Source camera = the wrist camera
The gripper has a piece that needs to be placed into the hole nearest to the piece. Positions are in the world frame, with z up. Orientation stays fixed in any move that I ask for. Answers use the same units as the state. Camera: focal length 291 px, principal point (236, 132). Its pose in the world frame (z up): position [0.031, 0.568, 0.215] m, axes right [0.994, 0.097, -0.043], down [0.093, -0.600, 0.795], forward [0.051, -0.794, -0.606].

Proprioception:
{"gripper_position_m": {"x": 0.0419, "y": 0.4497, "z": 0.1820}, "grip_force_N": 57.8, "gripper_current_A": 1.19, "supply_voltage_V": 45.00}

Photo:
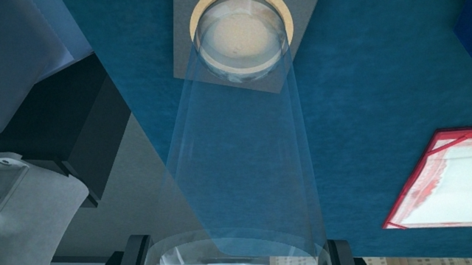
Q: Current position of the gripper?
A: {"x": 0.0419, "y": 0.4497, "z": 0.1820}
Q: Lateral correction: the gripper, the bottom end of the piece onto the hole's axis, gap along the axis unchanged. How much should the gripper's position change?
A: {"x": 0.0004, "y": -0.0029, "z": 0.0000}
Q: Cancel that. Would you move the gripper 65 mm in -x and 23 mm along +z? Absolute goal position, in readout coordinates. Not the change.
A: {"x": -0.0231, "y": 0.4497, "z": 0.2050}
